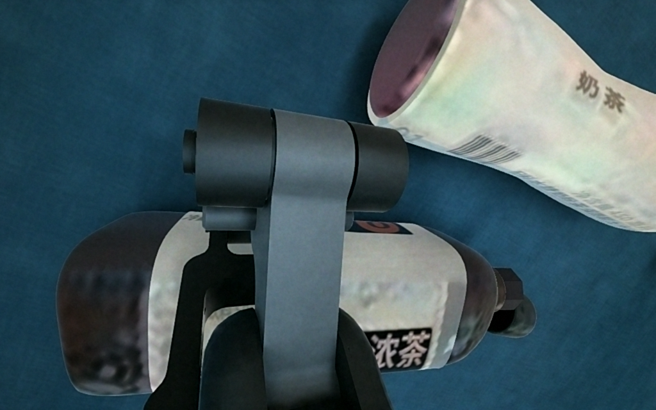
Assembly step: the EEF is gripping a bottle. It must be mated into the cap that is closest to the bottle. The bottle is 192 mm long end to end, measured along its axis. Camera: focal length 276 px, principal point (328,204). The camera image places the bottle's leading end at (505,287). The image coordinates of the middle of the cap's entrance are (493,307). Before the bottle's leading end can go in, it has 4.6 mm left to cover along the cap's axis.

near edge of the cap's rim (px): (513,314)
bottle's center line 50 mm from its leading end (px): (424,288)
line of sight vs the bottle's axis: 44 degrees
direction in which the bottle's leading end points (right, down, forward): [0.97, 0.06, 0.24]
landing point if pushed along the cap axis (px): (511,289)
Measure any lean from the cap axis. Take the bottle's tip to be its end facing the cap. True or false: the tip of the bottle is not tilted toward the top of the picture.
False
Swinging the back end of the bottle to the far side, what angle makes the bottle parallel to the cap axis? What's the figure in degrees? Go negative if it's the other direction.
-6
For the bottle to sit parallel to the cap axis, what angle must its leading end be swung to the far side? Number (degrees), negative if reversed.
6
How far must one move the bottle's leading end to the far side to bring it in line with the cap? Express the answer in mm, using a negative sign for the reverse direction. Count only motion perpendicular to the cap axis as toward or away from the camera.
8.5
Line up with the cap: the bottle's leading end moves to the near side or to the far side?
far side
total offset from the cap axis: 15.3 mm
